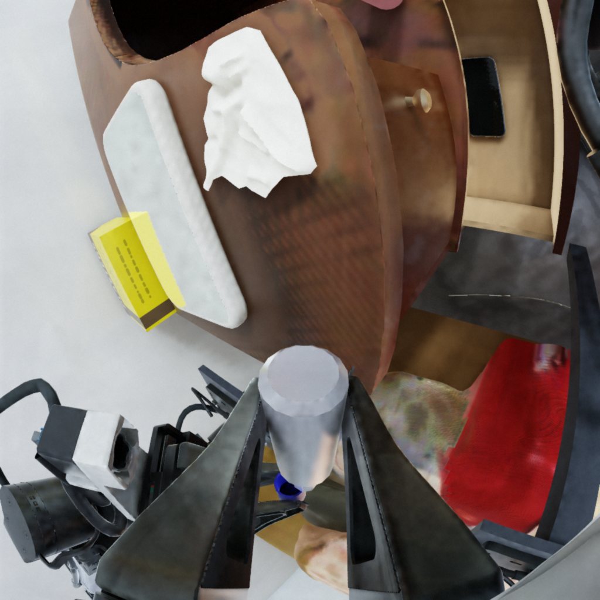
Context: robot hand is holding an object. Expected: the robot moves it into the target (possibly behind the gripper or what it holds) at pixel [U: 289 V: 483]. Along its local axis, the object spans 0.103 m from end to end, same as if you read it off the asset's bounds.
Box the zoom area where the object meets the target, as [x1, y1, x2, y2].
[270, 420, 370, 520]
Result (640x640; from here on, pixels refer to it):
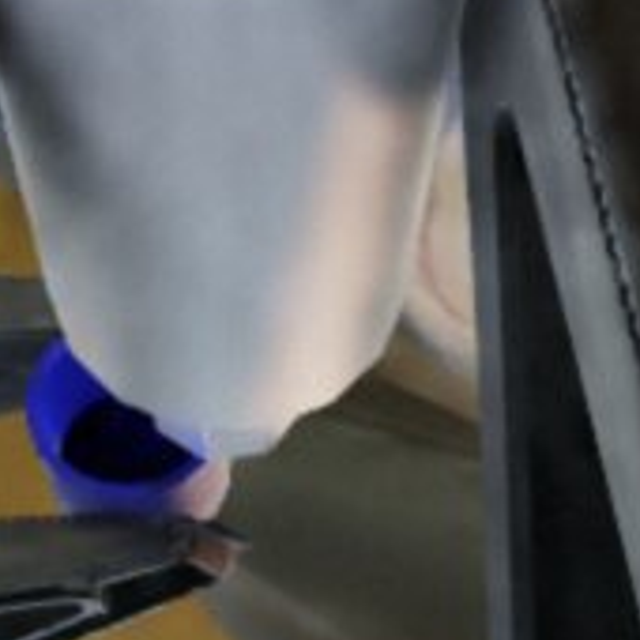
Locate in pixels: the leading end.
(225, 389)
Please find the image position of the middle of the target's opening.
(126, 406)
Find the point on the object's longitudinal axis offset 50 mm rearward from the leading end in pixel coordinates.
(218, 172)
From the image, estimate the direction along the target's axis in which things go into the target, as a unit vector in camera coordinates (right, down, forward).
[0.03, 0.78, 0.63]
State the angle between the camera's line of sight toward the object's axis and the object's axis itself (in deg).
17°
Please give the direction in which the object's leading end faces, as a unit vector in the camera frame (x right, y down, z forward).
[0.02, 0.77, 0.63]
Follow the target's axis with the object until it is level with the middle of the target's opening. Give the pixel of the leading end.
(226, 406)
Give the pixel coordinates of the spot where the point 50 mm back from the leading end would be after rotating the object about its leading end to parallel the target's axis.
(216, 169)
